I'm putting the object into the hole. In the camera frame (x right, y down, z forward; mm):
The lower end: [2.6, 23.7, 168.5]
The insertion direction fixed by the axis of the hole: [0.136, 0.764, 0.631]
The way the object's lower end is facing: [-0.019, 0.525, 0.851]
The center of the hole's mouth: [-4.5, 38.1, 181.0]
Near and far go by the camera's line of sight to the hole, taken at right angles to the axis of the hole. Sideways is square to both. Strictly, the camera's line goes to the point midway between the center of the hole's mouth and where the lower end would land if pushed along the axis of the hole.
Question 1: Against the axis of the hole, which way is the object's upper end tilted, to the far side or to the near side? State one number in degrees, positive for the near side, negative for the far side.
+20
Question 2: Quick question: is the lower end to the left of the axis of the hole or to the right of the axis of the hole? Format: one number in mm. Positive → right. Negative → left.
+9.4
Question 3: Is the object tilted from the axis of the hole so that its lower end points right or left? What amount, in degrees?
5 degrees left
